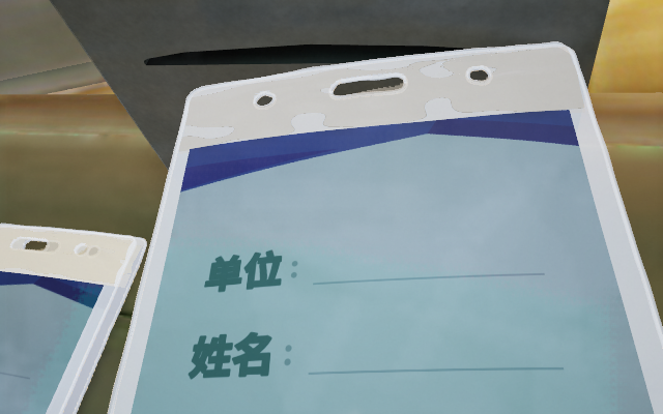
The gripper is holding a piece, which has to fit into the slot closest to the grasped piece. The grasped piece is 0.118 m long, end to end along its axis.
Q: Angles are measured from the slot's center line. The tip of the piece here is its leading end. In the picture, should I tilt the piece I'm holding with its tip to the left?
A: No
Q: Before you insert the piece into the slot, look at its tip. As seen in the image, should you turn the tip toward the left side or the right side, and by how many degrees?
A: The right side, 9 degrees
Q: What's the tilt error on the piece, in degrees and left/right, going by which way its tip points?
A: 9° left
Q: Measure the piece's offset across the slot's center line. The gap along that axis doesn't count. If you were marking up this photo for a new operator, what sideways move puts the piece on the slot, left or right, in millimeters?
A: Left, 13.8 mm
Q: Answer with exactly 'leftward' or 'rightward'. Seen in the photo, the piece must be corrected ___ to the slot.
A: leftward
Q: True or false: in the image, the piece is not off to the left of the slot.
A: True
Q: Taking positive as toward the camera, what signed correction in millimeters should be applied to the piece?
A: -8.2 mm
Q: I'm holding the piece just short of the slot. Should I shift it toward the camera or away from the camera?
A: I should shift it away from the camera.
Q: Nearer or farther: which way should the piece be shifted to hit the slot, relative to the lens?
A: Farther
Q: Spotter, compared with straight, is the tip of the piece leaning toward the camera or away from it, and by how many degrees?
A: Away from the camera, 3°
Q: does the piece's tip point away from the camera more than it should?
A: yes
